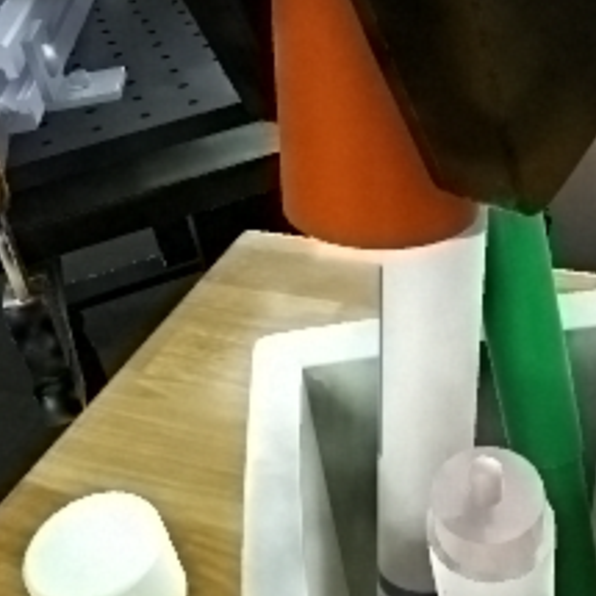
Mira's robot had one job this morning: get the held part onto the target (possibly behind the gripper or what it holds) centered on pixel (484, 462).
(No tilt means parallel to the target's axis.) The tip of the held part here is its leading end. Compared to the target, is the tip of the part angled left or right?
Left.
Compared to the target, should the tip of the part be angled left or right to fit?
Right.
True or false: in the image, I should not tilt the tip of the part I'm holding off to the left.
True
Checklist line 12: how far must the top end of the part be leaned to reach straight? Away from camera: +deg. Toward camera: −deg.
-6.5°
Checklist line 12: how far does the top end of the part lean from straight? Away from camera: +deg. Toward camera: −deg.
6.5°
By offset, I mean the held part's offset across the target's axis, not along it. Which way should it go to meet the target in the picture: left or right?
Right
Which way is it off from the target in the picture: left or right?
Left
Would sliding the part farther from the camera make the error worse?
Yes
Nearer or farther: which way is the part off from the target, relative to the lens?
Farther
